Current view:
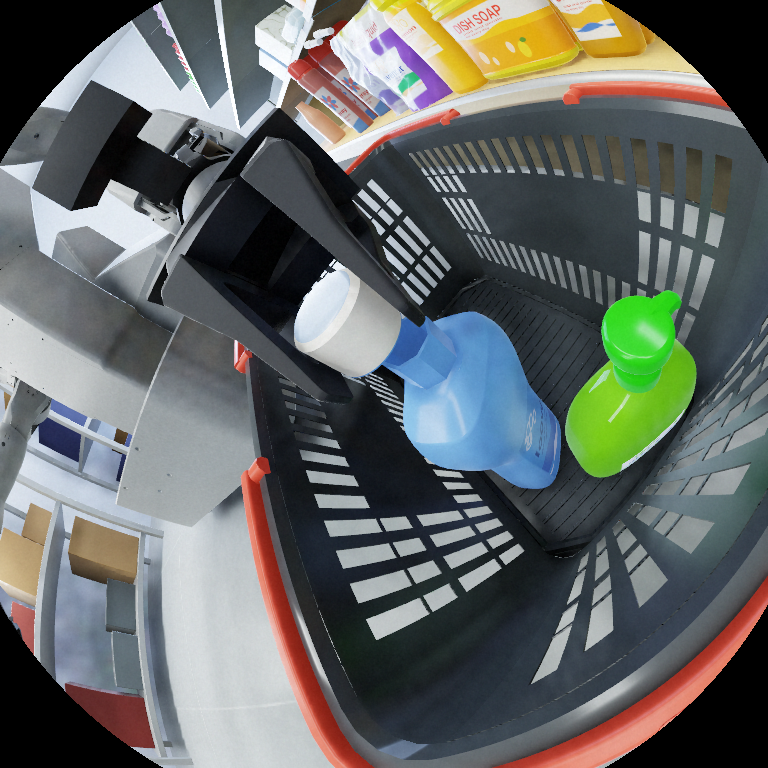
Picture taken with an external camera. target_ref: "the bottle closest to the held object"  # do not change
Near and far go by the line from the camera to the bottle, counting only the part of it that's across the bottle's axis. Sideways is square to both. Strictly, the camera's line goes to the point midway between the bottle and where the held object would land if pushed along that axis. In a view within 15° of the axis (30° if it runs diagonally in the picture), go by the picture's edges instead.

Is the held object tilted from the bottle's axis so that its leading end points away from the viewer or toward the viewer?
away
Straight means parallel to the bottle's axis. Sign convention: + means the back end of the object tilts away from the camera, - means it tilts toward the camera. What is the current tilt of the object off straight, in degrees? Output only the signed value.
-4
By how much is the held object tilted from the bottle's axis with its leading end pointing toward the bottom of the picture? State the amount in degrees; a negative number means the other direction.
-1
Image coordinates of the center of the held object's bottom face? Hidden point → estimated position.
(367, 337)
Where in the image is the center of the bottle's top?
(404, 340)
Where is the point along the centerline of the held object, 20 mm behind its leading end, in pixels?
(323, 307)
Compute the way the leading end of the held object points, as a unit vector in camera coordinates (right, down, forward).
[0.64, 0.36, 0.68]
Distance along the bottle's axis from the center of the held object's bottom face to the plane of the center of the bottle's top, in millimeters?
13.9 mm
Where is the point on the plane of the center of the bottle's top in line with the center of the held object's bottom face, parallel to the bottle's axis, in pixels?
(394, 356)
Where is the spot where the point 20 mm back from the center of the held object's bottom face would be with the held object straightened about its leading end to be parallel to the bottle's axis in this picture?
(322, 305)
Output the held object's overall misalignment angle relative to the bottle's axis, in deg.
4 deg
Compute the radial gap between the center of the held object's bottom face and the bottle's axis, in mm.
6.8 mm
